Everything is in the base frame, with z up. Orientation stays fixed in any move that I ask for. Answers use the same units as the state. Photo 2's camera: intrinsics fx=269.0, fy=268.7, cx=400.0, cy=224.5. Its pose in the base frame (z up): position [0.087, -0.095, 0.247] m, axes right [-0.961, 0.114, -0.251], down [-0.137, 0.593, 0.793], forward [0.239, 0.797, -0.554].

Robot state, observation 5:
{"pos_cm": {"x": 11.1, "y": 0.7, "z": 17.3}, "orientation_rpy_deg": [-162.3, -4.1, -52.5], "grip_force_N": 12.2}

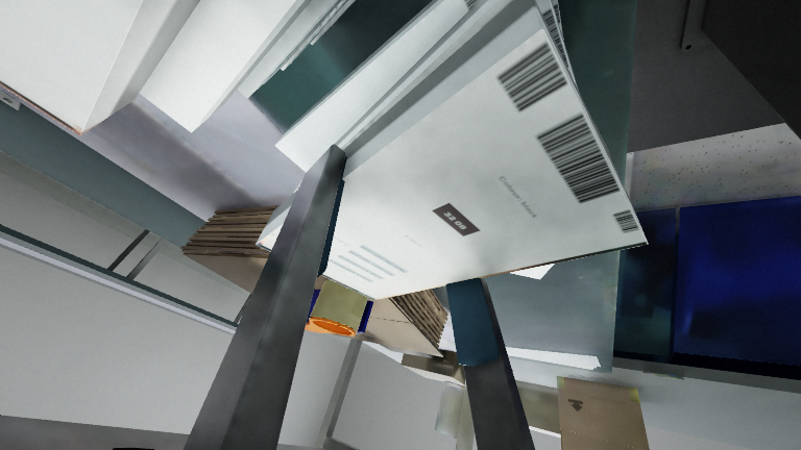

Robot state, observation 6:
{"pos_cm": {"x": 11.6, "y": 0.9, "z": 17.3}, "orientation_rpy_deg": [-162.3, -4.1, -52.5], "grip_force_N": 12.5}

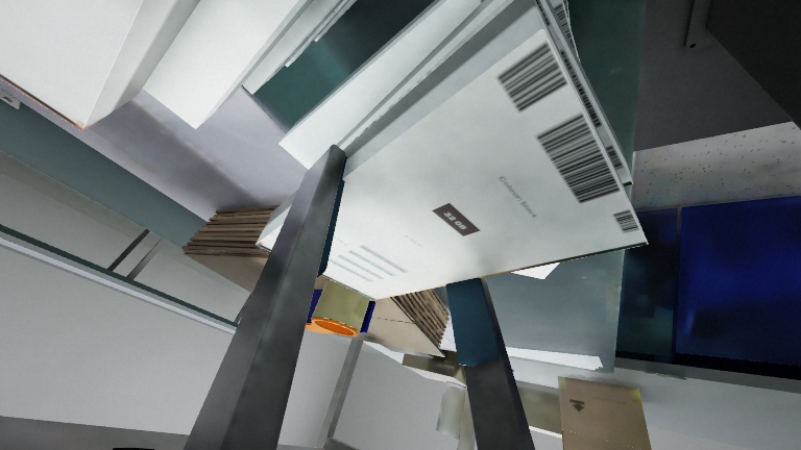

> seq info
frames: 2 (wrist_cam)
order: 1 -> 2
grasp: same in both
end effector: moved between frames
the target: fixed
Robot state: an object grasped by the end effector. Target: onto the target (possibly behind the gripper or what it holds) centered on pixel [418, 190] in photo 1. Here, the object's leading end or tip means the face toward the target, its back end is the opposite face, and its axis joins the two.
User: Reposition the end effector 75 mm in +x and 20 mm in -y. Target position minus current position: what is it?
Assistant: {"x": 7.5, "y": -2.0, "z": 0.0}

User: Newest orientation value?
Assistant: [-162.3, -4.1, -52.5]
